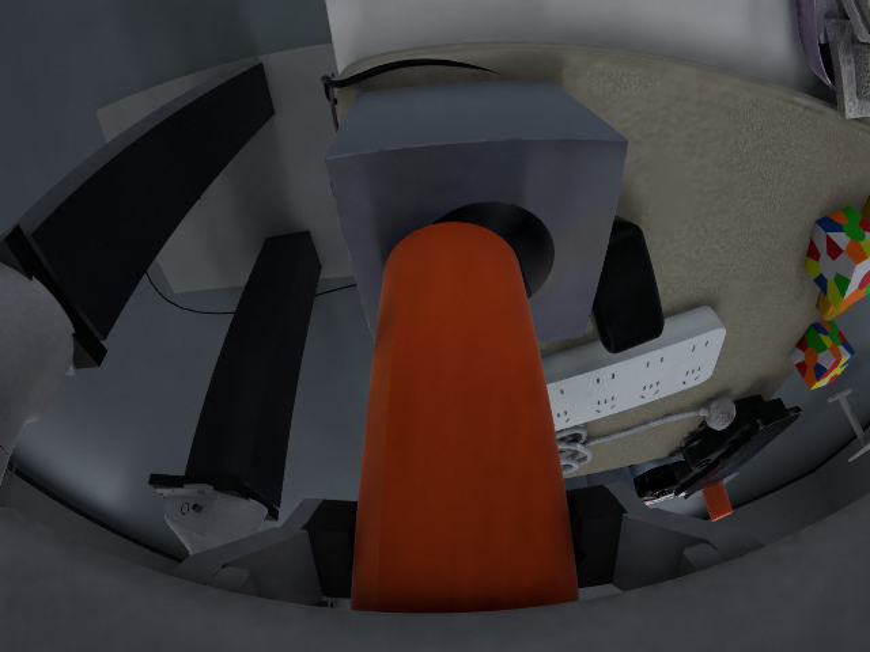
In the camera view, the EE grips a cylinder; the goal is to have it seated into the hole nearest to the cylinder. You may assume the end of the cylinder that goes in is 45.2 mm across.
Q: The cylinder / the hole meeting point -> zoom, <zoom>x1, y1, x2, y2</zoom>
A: <zoom>210, 70, 750, 610</zoom>
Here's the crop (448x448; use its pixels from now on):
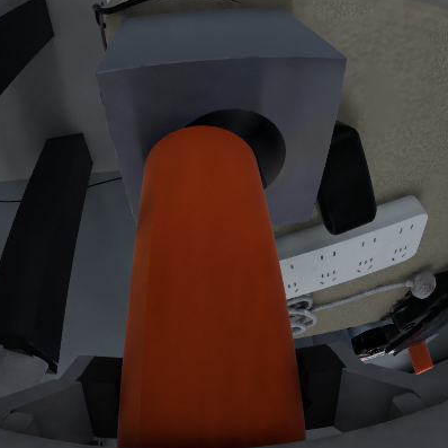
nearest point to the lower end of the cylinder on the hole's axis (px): (229, 167)

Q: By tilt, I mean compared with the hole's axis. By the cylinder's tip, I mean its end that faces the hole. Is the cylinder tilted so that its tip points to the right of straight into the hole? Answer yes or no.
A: yes
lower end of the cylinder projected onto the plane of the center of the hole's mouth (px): (200, 165)
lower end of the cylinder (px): (201, 172)
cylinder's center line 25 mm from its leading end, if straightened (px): (208, 217)
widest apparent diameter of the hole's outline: 119 px
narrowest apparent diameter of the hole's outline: 93 px
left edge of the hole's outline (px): (169, 173)

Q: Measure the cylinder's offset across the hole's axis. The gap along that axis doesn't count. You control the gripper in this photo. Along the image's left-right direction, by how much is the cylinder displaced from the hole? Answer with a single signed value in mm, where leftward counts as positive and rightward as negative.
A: +12 mm

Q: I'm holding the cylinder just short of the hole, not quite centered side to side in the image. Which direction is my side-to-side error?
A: Leftward.
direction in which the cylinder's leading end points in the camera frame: [0.00, -0.74, 0.68]

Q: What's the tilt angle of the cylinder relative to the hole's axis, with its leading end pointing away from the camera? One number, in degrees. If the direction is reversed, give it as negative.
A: 0

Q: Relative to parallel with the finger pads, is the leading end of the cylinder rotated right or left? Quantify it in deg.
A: 0°
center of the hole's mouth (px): (228, 160)
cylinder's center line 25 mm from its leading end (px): (203, 218)
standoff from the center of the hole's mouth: 4 mm
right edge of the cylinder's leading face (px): (256, 163)
